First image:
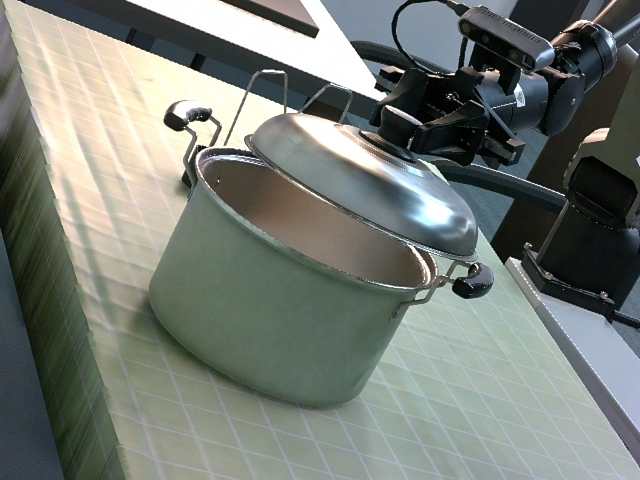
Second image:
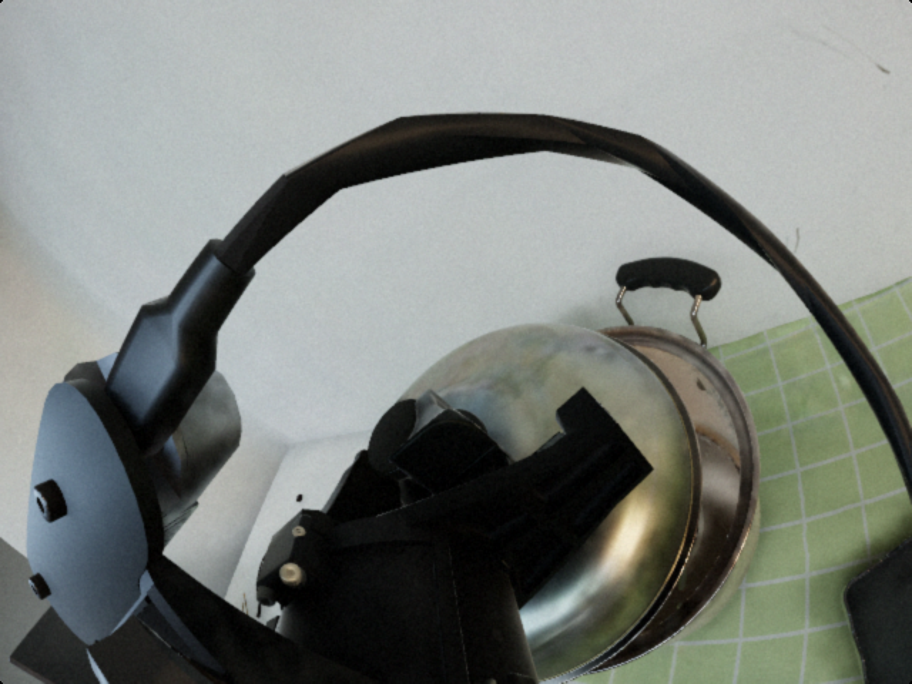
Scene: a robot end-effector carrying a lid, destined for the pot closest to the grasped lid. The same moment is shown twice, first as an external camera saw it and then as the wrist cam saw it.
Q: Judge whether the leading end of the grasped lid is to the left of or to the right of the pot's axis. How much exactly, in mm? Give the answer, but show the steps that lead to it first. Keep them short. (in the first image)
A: Leading end at (360,197), pot at (318,214)
Gap along the axis ≈ 32.5 mm
Pushed straight in, it lands at (343,231)
Its miss has a component of 29.6 px to the right
Scale that way ≈ 1.2 px/mm
Offset = 29.6 / 1.2 = 24.7 mm
So: Right, 24.7 mm
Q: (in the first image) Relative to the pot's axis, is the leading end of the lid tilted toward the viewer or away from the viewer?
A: Toward
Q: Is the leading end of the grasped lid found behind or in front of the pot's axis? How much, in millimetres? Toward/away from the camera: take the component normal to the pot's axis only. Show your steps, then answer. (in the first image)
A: The first image: leading end at (360,197), pot at (318,214)
The second image: leading end at (497,492), pot at (562,480)
Let g be the gap along the axis, d the offset away from the first image's camera, and s the offset to the right in the first image
s ≈ 24.6 mm
In the first image it looks 28.1 mm out along the axis: 0.96 g + 0.3 d = 28.1
In the second image it looks 25.4 mm out along the axis: 0.63 g - 0.77 d - 0.1 s = 25.4
Solving: g = 32.3 mm, d = -9.7 mm
So: In front, 9.7 mm
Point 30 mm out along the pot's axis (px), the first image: (334,184)
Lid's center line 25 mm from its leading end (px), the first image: (374,171)
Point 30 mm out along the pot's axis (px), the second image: (534,460)
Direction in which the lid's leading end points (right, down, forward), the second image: [0.63, 0.56, 0.54]
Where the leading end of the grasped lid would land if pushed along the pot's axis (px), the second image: (531,510)
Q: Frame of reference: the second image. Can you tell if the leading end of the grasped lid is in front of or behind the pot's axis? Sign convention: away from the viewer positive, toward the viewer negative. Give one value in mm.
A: 8.5
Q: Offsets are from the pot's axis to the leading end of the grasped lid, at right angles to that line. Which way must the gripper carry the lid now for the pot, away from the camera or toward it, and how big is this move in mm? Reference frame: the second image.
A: Toward the camera, 8.5 mm.
